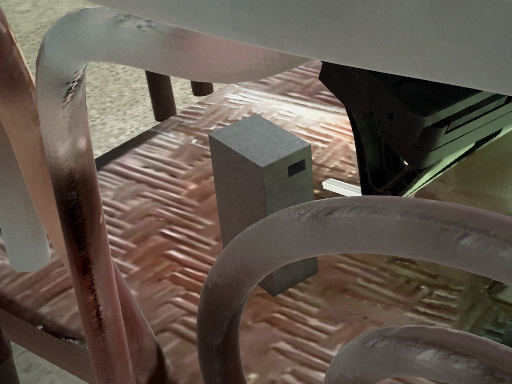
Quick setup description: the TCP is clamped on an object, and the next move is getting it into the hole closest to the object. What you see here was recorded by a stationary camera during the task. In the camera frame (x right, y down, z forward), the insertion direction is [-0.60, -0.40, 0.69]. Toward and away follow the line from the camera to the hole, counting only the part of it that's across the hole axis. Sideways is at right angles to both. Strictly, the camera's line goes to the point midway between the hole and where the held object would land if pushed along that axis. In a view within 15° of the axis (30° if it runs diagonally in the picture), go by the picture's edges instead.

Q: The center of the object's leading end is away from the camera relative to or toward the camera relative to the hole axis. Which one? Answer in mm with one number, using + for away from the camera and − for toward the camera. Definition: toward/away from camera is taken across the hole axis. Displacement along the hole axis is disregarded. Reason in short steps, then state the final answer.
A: Leading end at [326, 183], hole at [296, 167]
Gap along the axis ≈ 17.7 mm
Pushed straight in, it lands at [302, 168]
Its miss has a component of 5.4 px away from the camera
Scale that way ≈ 1.38 px/mm
Offset = 5.4 / 1.38 = 3.9 mm
Answer: 3.9
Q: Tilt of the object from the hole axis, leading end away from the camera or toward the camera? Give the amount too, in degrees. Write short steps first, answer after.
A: If it were straight, the object would be seen about 50° from end-on
It's seen about 42° from end-on
Its rear end leans 50 - 42 = 8° toward the camera, so its leading end points away from the camera
Answer: away, 8°
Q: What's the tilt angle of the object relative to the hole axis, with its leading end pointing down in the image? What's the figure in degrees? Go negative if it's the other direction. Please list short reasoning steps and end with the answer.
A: Leading end at [326, 183]
20 mm back along its center line: [354, 192]
If it were straight, that would be at [354, 200]
The difference has a component of 6.5 px up in the image
At about 2.19 px/mm, that's 6.5 / 2.19 = 3.0 mm
Its rear end leans asin(3.0 / 20) = 9° that way, so its leading end points down in the image
Answer: 9
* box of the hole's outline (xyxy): [287, 158, 305, 177]
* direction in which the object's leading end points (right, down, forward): [-0.58, -0.22, 0.78]
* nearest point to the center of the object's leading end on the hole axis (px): [320, 182]
